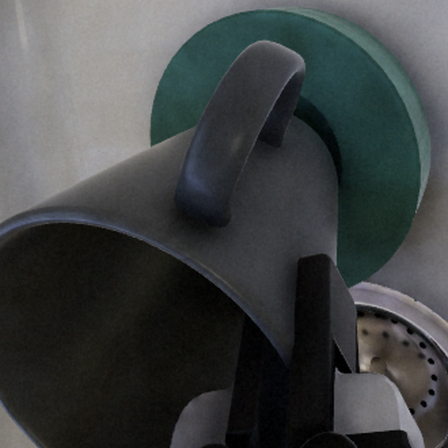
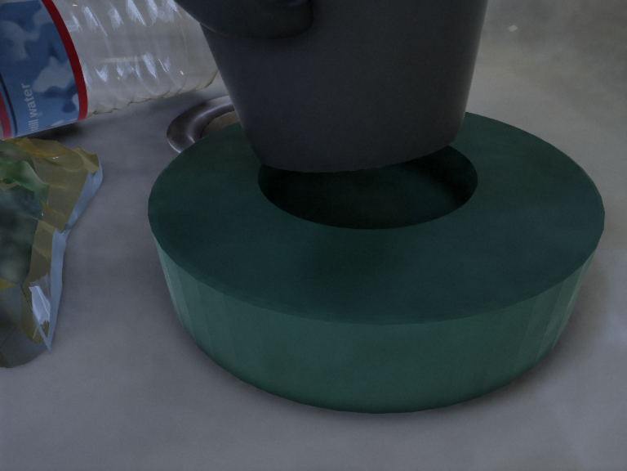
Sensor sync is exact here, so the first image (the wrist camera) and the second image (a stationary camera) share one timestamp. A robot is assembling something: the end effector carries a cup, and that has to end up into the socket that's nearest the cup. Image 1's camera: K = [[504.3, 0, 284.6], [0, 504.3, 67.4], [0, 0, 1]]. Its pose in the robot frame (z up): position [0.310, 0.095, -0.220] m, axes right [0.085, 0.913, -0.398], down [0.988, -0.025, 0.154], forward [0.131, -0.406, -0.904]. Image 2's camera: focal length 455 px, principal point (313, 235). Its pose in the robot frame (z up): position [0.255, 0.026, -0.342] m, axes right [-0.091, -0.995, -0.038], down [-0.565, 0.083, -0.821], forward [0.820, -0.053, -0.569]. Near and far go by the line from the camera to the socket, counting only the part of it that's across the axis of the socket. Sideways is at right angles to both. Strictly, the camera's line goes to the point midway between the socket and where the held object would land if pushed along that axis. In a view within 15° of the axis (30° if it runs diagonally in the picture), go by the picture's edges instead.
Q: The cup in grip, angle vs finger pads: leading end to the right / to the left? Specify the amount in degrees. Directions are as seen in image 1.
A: right, 8°

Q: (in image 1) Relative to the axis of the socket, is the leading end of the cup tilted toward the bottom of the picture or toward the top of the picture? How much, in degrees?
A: up, 11°

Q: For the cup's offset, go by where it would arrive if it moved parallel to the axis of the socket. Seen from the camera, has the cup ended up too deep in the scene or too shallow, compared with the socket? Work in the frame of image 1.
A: Too shallow

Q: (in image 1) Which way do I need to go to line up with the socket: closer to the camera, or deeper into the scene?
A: Deeper into the scene.

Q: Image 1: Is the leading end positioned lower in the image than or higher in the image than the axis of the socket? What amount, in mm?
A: lower, 4 mm
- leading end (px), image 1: (267, 170)
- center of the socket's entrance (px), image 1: (269, 158)
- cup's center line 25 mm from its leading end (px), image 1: (244, 205)
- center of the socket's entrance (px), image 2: (365, 169)
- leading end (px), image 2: (354, 142)
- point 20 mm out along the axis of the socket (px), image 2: (367, 101)
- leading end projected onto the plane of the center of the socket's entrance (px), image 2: (354, 166)
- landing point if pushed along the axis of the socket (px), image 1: (275, 164)

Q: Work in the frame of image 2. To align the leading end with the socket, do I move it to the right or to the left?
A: right

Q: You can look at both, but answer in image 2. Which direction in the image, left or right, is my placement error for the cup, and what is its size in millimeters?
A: Left, 3 mm

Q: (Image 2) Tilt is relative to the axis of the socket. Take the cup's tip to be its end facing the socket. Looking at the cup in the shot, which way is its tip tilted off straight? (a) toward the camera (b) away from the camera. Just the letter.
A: a

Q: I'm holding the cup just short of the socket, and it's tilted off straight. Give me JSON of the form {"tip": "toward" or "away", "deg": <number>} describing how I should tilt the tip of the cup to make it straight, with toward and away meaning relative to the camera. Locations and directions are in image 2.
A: {"tip": "away", "deg": 9}
